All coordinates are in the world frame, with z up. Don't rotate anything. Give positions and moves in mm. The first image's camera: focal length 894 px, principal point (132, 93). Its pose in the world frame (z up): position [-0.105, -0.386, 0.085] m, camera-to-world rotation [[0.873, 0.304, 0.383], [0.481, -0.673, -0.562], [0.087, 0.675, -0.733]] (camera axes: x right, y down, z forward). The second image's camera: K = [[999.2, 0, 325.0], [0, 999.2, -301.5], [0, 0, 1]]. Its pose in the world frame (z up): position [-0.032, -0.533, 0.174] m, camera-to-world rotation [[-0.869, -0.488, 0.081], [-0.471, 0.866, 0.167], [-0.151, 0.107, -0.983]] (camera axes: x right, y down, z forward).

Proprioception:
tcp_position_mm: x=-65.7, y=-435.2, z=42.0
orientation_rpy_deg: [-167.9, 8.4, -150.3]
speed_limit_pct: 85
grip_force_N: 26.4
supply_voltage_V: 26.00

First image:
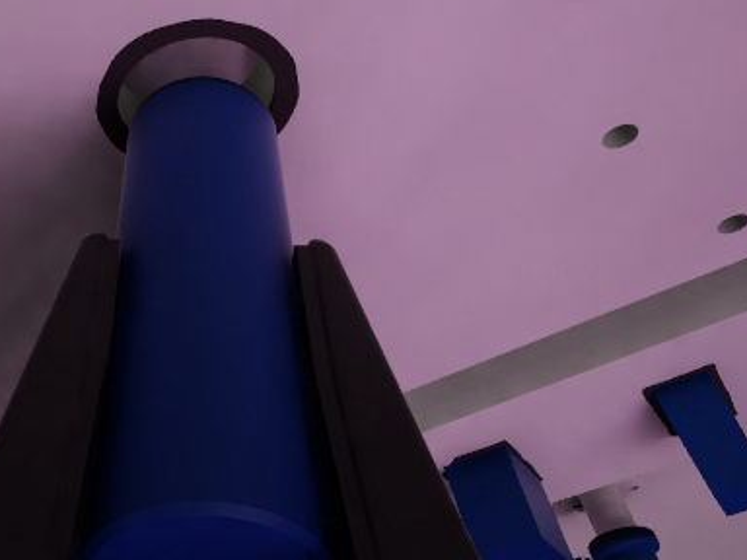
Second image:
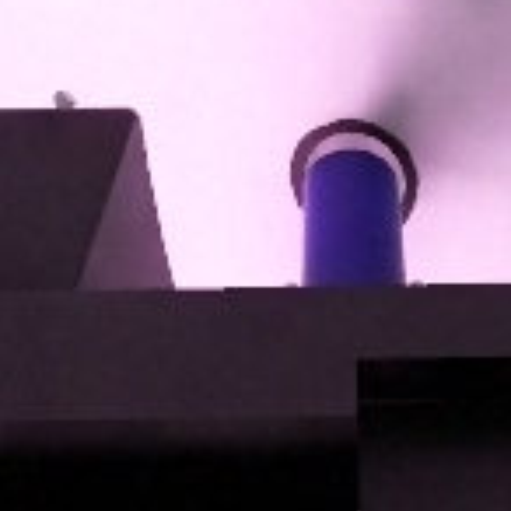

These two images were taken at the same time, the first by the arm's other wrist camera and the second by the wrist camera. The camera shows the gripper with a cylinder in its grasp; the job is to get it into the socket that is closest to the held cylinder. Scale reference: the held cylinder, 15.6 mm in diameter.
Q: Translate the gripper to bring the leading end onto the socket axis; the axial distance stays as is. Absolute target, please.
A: x=-66.7, y=-433.6, z=42.0
